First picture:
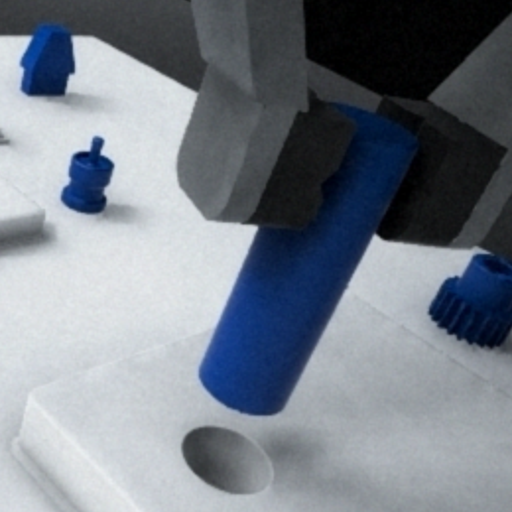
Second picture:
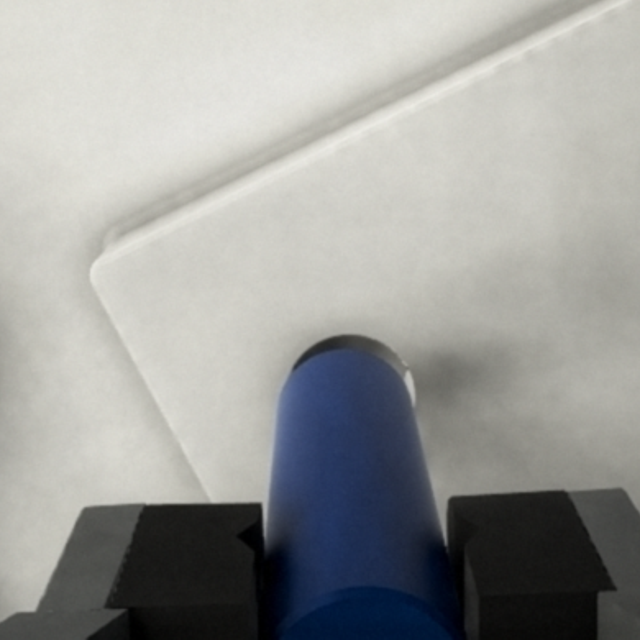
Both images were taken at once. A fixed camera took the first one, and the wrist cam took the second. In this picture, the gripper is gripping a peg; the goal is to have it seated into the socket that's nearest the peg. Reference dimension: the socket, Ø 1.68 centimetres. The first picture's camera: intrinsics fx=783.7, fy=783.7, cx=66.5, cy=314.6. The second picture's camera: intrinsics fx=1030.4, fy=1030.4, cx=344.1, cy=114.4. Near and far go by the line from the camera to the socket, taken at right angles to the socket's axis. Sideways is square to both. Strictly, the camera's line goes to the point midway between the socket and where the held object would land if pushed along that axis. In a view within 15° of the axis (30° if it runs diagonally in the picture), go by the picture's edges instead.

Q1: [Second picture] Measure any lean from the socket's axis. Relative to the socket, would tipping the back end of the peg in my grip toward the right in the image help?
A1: No
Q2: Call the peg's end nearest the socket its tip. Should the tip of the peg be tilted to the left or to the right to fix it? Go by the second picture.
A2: The tip should be tilted to the right.
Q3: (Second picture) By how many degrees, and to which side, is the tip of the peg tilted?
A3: 2° to the left
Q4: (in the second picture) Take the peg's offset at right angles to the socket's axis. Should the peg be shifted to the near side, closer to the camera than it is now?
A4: No
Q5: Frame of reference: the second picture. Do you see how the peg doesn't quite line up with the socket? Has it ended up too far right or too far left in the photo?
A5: It's ended up too far left.
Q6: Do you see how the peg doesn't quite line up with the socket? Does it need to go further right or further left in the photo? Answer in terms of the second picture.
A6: It needs to go further right.
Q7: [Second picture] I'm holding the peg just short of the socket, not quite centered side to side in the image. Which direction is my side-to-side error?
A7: Leftward.
